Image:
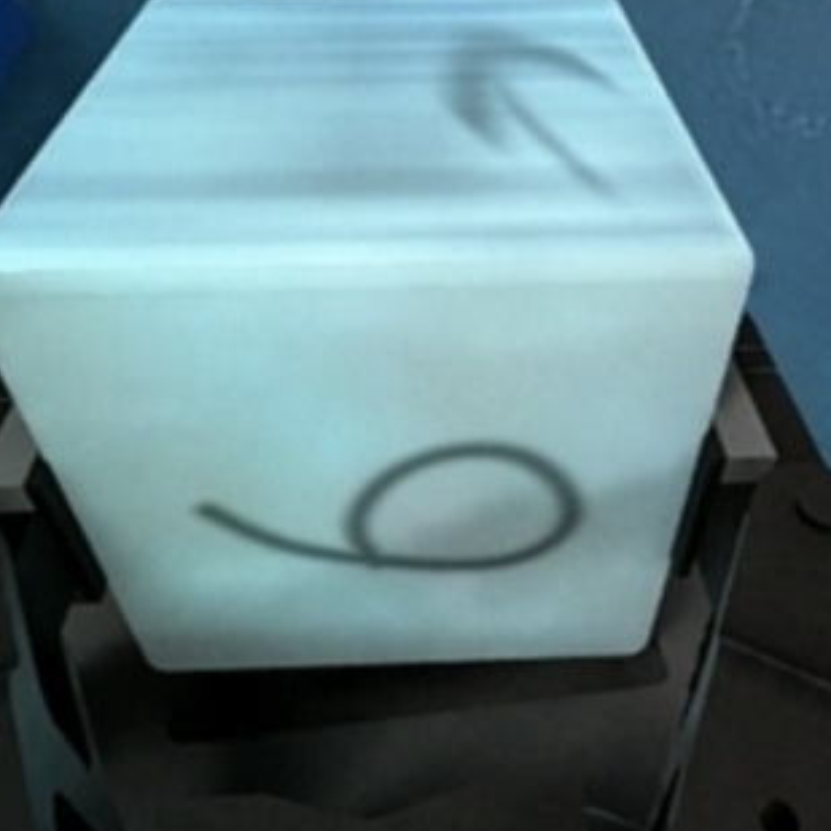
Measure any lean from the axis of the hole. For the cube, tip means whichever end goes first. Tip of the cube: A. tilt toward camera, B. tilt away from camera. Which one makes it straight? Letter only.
A
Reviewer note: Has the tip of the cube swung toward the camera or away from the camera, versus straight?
The tip has swung 10° away from the camera.
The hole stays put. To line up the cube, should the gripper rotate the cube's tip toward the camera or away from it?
Rotate the tip 10° toward the camera.
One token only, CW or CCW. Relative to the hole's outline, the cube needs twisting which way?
CCW
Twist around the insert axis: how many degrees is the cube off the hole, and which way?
5°, clockwise
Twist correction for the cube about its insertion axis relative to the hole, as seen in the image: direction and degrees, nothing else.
counterclockwise 5°
